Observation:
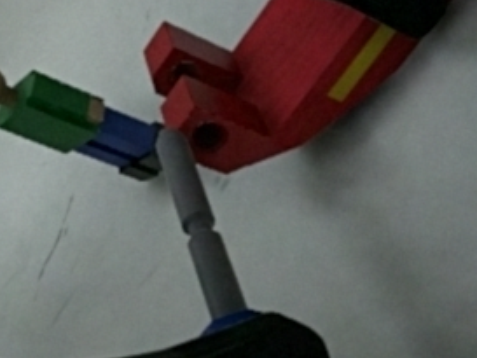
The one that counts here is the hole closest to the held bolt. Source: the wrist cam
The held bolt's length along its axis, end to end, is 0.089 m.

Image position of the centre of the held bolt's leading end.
(168, 134)
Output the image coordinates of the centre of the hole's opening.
(185, 76)
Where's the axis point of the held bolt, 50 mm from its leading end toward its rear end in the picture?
(215, 272)
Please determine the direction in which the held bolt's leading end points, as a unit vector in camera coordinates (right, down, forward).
[-0.26, -0.45, 0.86]
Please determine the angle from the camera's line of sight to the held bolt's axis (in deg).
39°
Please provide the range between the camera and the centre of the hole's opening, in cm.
26.3 cm
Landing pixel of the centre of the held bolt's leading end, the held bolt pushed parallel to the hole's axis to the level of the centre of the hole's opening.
(148, 70)
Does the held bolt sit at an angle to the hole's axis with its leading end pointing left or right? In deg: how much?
0°
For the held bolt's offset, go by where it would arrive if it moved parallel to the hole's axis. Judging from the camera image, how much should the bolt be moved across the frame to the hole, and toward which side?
10 mm toward the right
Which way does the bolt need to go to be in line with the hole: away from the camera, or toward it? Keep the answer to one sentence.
It needs to go away from the camera.
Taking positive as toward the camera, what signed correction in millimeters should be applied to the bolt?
-6 mm
